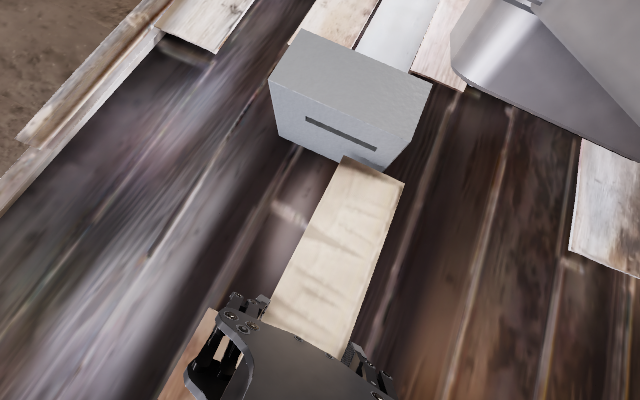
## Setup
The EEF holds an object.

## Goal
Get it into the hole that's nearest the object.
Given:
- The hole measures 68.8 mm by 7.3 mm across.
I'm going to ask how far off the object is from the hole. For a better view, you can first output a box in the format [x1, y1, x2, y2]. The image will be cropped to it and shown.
[240, 90, 530, 380]
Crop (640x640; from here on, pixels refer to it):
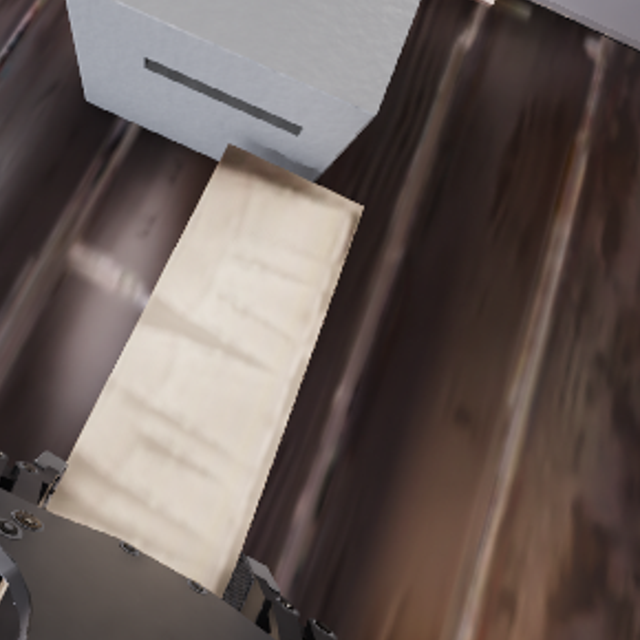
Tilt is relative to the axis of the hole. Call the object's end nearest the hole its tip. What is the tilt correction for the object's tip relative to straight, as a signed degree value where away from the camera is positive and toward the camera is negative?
-5.9°
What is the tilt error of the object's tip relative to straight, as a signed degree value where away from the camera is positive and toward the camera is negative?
+5.9°
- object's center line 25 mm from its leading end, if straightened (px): x=274, y=225
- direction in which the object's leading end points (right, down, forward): [0.42, -0.83, 0.36]
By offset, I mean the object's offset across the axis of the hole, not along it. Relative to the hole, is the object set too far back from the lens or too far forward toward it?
Too far back from the lens, 22.3 mm.
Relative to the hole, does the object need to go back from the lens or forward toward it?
Forward toward the lens, 22.3 mm.
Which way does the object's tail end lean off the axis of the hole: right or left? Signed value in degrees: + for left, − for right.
1.1
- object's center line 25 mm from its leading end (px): x=274, y=222
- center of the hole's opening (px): x=222, y=97
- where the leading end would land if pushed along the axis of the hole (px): x=300, y=162
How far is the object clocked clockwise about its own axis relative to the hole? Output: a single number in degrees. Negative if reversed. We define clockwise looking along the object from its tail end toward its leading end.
-0.1
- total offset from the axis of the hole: 46.7 mm
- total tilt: 6.0°
